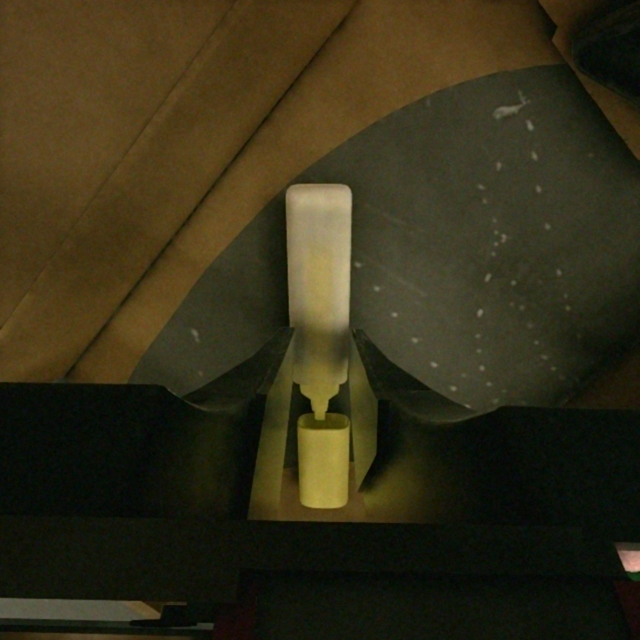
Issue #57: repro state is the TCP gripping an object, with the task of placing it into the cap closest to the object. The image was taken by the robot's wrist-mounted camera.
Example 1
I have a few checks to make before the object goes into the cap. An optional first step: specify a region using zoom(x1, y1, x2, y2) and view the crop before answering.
zoom(250, 360, 370, 480)
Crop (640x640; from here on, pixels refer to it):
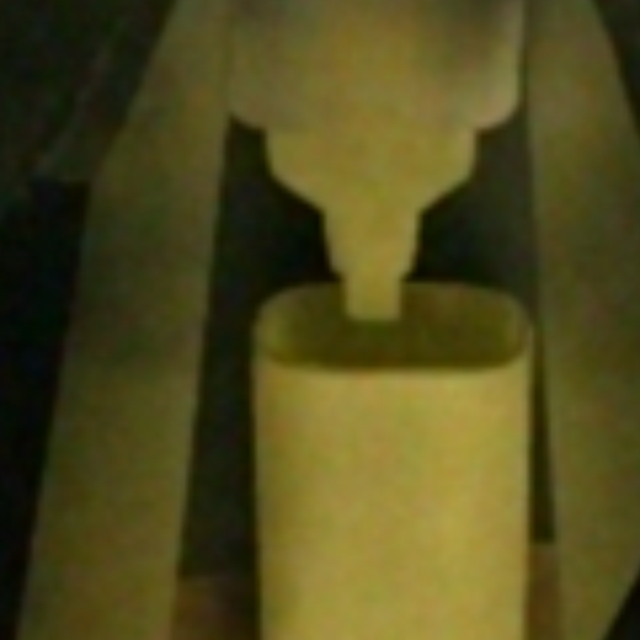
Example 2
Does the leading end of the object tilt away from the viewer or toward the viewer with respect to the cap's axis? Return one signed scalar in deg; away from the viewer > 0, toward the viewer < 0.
9.4
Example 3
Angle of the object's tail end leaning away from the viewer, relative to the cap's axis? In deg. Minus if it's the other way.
-9.4
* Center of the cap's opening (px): [392, 326]
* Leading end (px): [372, 313]
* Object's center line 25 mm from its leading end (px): [371, 60]
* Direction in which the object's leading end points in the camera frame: [0.00, 0.92, 0.40]
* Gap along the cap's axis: 2.2 mm
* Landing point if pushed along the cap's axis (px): [372, 336]
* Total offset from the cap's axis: 2.4 mm
